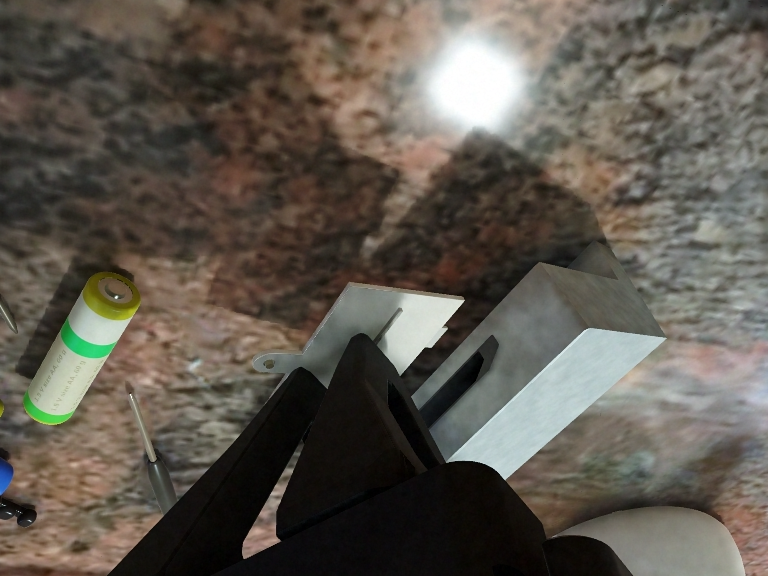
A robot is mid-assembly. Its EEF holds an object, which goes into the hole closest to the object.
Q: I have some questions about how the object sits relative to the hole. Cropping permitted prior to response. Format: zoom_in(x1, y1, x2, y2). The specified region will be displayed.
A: zoom_in(190, 100, 590, 500)
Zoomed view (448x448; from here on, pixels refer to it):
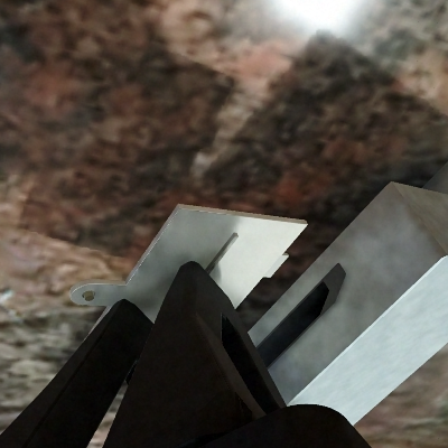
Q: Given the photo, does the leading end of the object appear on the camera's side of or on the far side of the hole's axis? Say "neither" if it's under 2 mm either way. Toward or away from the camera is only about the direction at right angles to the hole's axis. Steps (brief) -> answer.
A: Leading end at [247, 302], hole at [249, 371]
Gap along the axis ≈ 3.3 mm
Pushed straight in, it lands at [256, 302]
Its miss has a component of 8.2 px towards the camera
Scale that way ≈ 3.14 px/mm
Offset = 8.2 / 3.14 = 2.6 mm
Answer: camera's side
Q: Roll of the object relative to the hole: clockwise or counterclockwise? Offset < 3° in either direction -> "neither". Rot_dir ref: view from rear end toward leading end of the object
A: clockwise
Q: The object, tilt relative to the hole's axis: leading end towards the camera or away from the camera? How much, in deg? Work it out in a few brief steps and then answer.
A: If it were straight, the object would be seen about 43° from end-on
It's seen about 55° from end-on
Its rear end leans 55 - 43 = 12° away from the camera, so its leading end points towards the camera
Answer: towards, 12°
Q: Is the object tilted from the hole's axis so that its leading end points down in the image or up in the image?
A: down
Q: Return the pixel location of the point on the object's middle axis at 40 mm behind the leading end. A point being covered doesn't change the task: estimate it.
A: [88, 292]
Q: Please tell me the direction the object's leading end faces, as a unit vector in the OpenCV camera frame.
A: [0.84, 0.11, 0.54]
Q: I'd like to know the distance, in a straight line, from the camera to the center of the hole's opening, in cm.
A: 19.7 cm
